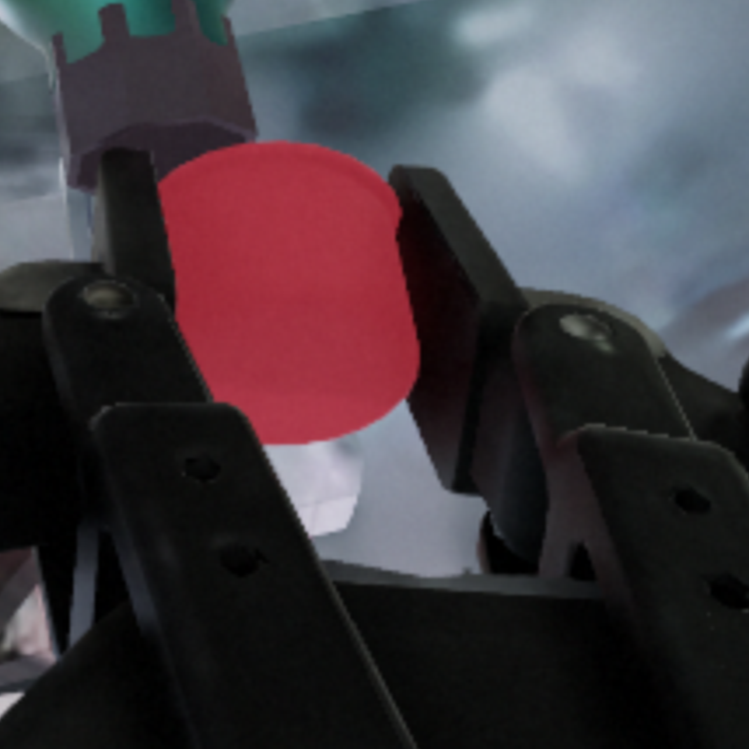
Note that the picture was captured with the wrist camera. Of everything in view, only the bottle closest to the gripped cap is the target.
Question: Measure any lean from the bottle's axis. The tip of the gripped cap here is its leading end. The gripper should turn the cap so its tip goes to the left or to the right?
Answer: So the tip goes to the left.
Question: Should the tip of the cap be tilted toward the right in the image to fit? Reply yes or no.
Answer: no
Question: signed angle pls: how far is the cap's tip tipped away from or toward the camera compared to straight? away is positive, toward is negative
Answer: +20°
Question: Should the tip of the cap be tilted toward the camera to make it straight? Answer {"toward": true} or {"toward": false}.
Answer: {"toward": true}
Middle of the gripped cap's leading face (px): [267, 231]
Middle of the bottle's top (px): [160, 161]
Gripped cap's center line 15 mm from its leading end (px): [279, 333]
